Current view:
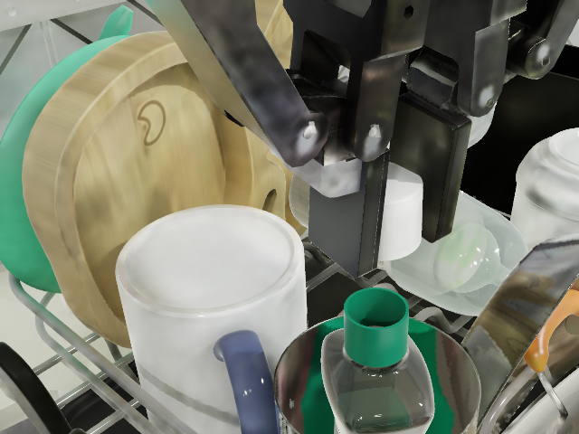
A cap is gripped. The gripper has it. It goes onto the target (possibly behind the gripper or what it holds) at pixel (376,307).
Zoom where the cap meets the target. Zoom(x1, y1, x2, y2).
zoom(220, 160, 470, 410)
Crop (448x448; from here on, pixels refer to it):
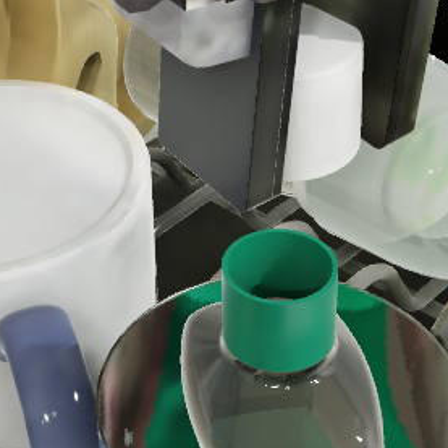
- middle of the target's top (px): (279, 264)
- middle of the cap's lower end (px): (284, 138)
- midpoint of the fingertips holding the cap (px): (282, 132)
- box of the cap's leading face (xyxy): [209, 98, 360, 182]
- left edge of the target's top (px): (221, 262)
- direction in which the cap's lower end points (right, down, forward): [0.06, 0.84, 0.53]
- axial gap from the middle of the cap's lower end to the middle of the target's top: 3.16 cm
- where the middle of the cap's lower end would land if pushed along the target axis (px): (281, 293)
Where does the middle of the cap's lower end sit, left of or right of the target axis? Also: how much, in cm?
right, 0.03 cm
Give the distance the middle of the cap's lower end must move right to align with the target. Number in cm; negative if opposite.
-0.03
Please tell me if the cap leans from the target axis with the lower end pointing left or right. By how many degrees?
right, 1 degree
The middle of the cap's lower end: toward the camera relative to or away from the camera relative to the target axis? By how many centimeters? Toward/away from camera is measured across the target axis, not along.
toward, 0.74 cm
